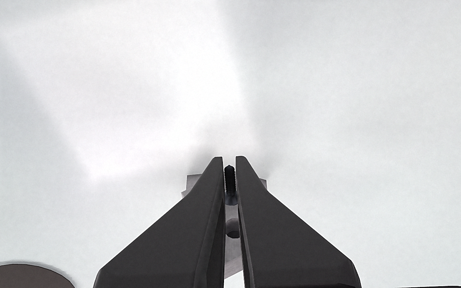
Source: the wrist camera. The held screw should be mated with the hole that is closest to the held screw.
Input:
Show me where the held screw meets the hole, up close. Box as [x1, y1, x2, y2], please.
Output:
[160, 140, 290, 270]
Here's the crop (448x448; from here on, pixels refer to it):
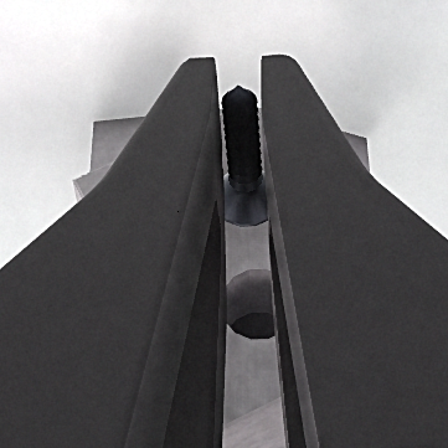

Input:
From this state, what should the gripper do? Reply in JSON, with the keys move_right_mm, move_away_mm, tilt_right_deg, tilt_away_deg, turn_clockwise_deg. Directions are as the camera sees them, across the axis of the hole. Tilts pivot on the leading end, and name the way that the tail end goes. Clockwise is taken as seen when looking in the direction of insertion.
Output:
{"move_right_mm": 0.9, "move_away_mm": -4.2, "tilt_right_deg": 2, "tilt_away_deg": -6, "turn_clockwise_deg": 0}

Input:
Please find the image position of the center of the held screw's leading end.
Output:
(247, 198)

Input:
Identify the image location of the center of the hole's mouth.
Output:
(258, 303)

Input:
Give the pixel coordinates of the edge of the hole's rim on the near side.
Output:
(259, 339)

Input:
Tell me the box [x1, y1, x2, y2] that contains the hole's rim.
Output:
[220, 269, 297, 339]

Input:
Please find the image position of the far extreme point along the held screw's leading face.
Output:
(246, 170)

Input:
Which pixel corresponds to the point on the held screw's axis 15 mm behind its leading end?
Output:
(240, 110)

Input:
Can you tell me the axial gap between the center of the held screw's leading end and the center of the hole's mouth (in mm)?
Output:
17 mm

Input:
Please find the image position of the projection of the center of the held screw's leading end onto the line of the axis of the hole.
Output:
(256, 233)

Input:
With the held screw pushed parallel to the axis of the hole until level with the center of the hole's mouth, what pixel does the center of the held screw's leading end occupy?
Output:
(249, 270)
